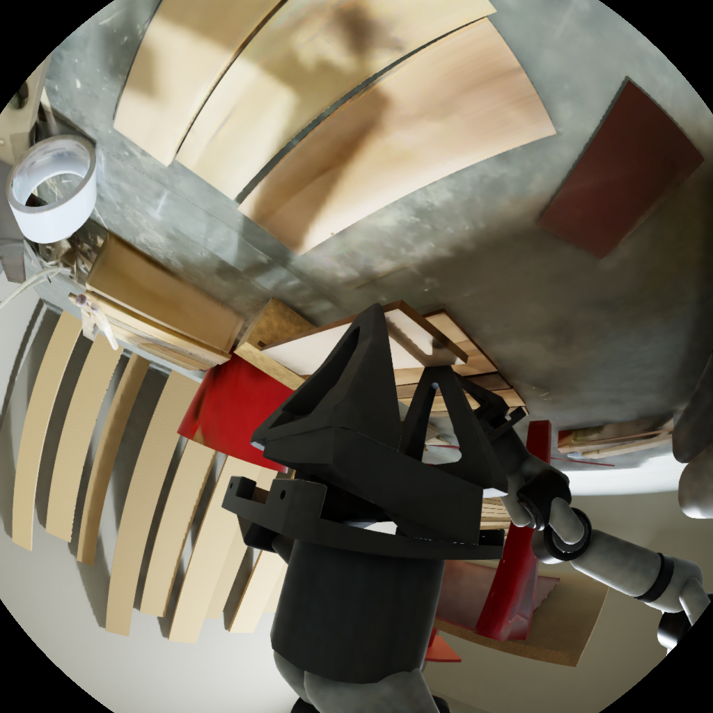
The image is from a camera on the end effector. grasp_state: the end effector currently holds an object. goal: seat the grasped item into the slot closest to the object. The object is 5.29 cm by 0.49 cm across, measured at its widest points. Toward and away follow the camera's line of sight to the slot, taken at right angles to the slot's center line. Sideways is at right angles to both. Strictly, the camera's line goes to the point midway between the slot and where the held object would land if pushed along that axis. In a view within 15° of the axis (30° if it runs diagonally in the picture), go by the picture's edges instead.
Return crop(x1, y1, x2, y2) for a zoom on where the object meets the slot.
crop(230, 270, 380, 420)
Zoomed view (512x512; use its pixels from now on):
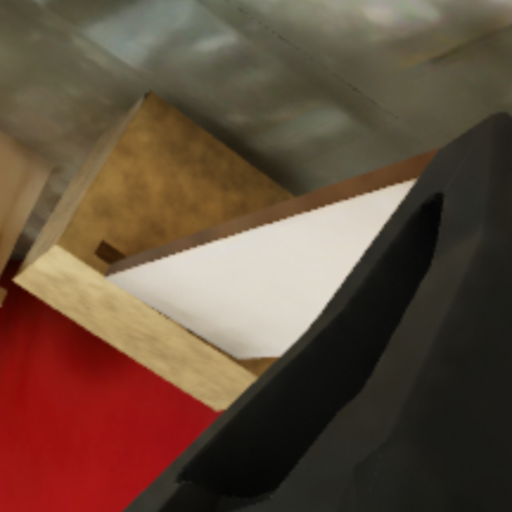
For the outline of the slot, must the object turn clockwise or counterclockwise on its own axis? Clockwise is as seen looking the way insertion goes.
Clockwise
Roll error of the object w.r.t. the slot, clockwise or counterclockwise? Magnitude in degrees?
Counterclockwise, 2.0°
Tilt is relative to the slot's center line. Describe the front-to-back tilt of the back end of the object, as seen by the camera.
Leaning toward the camera
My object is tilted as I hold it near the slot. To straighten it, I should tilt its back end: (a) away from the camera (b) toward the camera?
a
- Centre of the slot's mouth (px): (165, 292)
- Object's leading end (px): (174, 312)
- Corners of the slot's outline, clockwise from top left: (102, 239), (234, 328), (227, 343), (93, 254)
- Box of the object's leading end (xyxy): [102, 264, 244, 359]
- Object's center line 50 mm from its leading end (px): (230, 302)
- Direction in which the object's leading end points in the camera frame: [-0.54, 0.07, 0.84]
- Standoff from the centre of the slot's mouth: 0.5 mm
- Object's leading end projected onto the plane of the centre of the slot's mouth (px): (174, 313)
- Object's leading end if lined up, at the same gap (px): (166, 292)
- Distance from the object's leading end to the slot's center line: 7.2 mm
